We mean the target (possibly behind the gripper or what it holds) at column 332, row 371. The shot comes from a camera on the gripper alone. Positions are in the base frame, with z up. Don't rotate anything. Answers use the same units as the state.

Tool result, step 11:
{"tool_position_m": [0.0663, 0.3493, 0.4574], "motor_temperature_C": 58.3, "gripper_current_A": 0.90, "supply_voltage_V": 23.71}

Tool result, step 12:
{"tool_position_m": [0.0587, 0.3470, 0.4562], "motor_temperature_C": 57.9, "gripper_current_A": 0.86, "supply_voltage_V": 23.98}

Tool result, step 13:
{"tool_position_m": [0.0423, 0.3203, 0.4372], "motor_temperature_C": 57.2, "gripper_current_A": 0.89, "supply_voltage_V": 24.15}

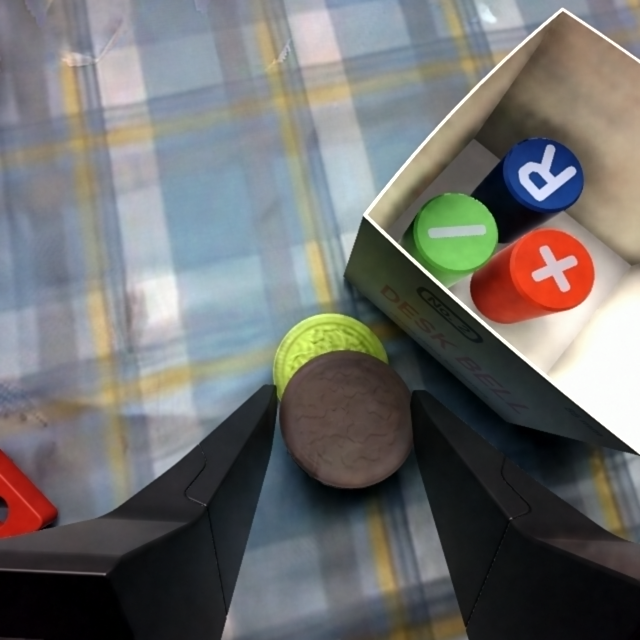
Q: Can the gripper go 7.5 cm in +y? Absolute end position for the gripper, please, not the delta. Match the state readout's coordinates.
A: [0.0423, 0.3953, 0.4372]

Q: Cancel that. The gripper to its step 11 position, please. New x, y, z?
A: [0.0663, 0.3493, 0.4574]
